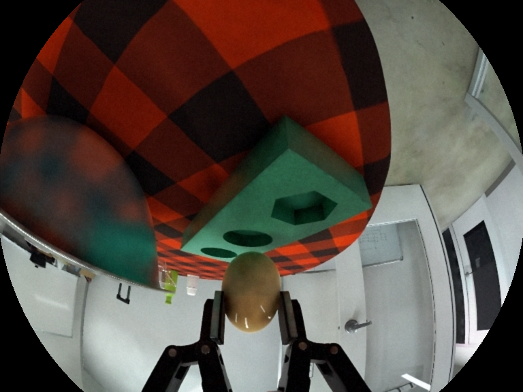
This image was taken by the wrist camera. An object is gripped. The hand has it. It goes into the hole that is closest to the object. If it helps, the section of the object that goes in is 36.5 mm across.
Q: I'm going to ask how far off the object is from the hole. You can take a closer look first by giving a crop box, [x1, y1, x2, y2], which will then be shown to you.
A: [160, 200, 320, 360]
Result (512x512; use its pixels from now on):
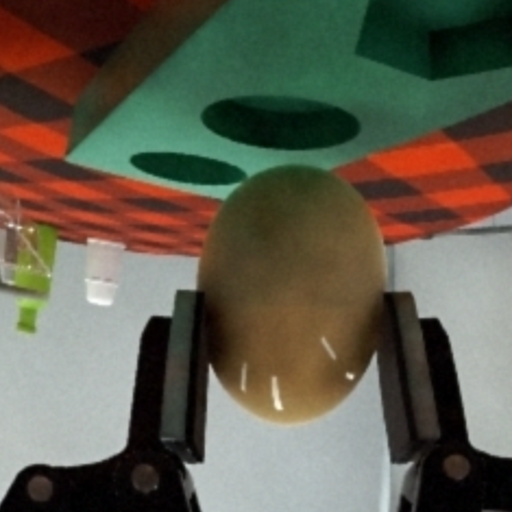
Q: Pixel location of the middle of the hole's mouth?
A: [280, 126]
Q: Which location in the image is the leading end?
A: [300, 164]
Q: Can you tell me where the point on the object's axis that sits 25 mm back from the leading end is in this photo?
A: [294, 265]
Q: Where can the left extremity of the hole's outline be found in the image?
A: [200, 119]
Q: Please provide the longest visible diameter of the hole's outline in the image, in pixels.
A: 160 px
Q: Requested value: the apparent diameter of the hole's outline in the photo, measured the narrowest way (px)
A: 54 px
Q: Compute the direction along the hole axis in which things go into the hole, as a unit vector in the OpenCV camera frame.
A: [0.04, -0.83, 0.55]
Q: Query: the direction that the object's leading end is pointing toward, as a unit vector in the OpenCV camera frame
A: [0.06, -0.93, 0.36]
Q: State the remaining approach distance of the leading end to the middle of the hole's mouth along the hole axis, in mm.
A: 9.6 mm
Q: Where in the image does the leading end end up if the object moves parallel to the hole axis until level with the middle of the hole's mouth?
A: [302, 127]
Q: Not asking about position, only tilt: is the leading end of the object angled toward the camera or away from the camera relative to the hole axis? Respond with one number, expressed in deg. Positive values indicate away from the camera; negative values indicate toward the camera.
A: -12.2
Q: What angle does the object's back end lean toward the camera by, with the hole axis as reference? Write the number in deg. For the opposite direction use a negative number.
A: -12.2
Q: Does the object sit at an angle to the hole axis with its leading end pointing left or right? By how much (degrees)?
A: right, 0.4 degrees
